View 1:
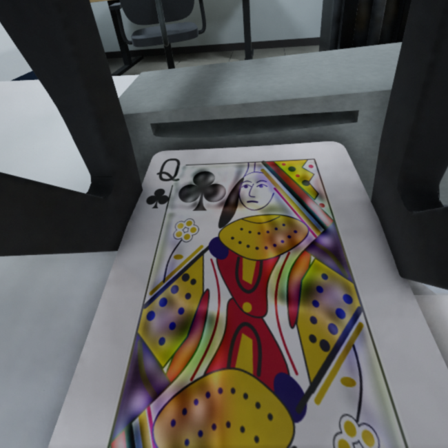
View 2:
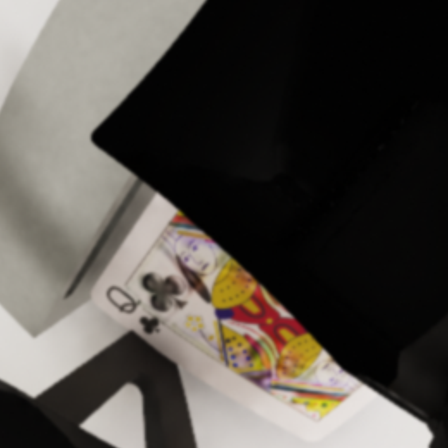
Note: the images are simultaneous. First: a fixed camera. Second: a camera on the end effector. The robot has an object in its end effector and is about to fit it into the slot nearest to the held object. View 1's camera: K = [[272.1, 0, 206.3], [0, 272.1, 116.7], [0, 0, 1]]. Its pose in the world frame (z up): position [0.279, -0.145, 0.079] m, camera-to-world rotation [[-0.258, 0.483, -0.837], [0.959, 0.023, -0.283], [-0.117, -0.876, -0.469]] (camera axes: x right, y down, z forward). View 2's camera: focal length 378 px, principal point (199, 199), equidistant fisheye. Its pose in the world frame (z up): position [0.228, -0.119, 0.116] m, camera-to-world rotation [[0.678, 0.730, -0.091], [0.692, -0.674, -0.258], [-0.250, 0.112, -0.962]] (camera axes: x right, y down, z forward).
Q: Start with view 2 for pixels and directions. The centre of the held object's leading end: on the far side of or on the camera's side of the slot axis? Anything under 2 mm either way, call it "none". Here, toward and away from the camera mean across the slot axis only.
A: far side

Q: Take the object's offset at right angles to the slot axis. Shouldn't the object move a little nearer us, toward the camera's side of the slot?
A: Yes

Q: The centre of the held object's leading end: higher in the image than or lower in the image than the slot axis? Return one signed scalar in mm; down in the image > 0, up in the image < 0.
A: 0

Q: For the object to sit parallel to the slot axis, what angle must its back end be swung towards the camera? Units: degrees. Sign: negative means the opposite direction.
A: 6.7

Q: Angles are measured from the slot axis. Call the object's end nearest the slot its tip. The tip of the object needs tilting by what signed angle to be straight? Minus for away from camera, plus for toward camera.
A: -6.7°

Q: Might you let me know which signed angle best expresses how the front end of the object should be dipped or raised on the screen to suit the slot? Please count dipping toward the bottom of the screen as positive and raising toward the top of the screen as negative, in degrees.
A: -1.9°

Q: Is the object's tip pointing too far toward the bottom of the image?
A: Yes
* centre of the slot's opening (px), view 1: (249, 126)
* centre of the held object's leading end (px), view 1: (243, 146)
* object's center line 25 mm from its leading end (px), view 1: (245, 222)
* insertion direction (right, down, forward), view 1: [0.09, -0.48, 0.87]
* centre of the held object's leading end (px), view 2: (136, 222)
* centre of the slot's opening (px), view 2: (122, 209)
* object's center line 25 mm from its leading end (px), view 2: (217, 283)
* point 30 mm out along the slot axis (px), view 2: (223, 290)
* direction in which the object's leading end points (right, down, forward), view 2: [-0.80, -0.60, 0.01]
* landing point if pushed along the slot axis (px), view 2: (125, 214)
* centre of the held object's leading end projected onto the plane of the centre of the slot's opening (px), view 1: (242, 140)

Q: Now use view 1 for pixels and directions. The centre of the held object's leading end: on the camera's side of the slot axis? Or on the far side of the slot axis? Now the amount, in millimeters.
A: 5 mm to the far side

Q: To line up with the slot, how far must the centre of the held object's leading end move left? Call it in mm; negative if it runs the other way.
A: -2
